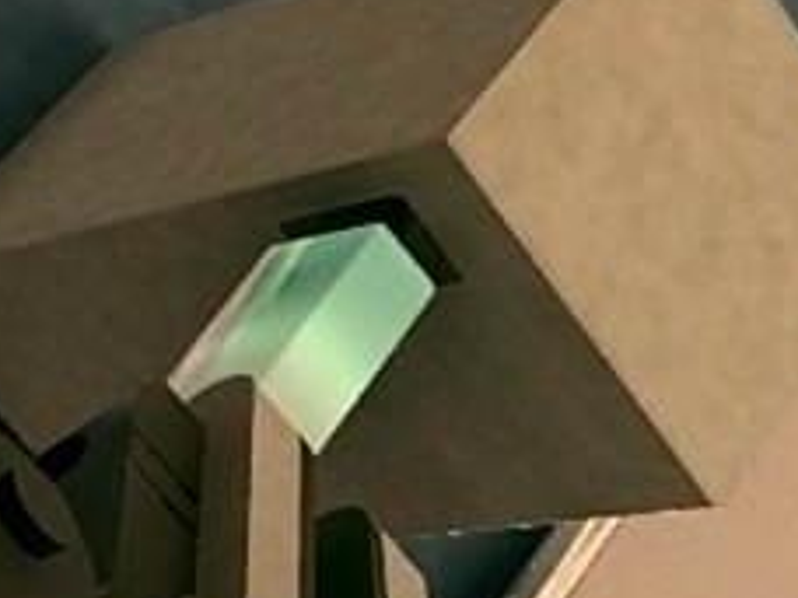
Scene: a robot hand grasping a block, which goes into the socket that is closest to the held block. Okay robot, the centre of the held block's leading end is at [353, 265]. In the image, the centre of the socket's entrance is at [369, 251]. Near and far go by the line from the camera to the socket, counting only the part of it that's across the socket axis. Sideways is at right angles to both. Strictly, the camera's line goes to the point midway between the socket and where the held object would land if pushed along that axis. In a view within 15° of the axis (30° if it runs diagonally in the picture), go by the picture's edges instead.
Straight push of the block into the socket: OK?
No. Swing the block's tail end 2.4 deg left, pivoting on its leading end. Move the block 2 mm to the far side. Then push it straight in.
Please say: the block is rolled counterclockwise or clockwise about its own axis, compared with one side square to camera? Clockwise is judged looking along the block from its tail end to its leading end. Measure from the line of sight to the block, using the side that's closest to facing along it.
Clockwise
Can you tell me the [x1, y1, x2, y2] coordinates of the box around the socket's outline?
[274, 193, 466, 306]
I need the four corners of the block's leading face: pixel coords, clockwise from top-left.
[270, 243], [383, 219], [439, 288], [326, 309]
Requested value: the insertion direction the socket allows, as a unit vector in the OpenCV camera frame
[0.50, -0.63, 0.59]
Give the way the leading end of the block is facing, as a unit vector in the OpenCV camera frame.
[0.48, -0.67, 0.56]
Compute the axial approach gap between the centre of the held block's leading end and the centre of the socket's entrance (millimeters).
3 mm
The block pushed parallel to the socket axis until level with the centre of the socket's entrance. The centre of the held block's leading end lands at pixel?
[375, 238]
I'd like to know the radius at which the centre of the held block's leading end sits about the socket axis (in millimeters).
2 mm
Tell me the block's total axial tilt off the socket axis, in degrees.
3.0 deg
